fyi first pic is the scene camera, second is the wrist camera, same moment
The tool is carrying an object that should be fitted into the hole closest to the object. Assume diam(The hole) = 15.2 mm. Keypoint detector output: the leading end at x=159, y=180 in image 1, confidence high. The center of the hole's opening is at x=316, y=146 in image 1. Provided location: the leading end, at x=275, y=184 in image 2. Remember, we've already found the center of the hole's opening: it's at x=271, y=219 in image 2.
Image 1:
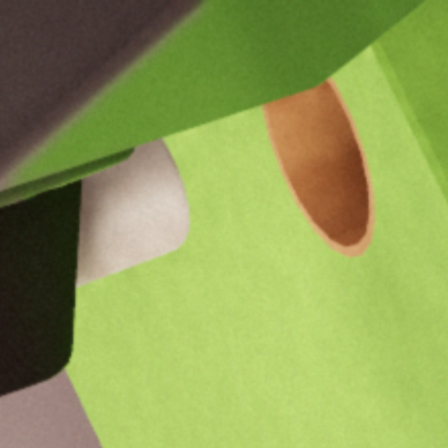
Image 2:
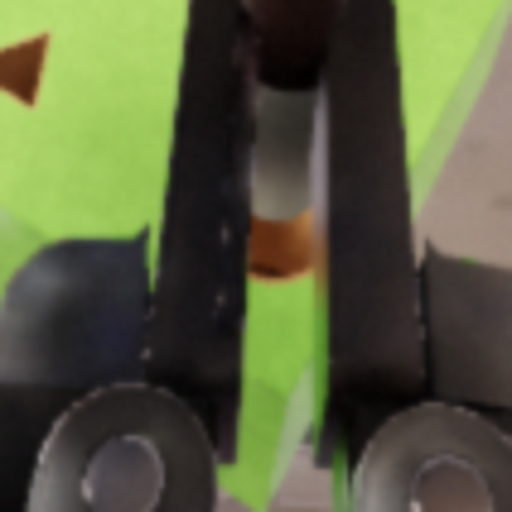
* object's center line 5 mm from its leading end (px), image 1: x=97, y=203
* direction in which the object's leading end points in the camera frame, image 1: [0.85, -0.36, 0.38]
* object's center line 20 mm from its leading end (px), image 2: x=287, y=82
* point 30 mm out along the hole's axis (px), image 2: x=293, y=76
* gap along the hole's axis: 13.1 mm
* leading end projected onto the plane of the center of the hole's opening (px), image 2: x=266, y=240
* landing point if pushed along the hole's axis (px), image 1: x=320, y=120

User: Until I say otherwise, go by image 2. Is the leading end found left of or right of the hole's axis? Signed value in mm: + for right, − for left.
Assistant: -0.2

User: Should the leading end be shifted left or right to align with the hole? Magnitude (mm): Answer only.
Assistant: 0.2 mm right

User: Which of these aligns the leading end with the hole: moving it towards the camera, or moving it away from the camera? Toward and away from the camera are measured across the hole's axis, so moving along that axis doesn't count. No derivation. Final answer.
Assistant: away

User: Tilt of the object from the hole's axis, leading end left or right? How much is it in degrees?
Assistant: 1° right

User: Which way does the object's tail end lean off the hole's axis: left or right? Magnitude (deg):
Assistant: 1° left
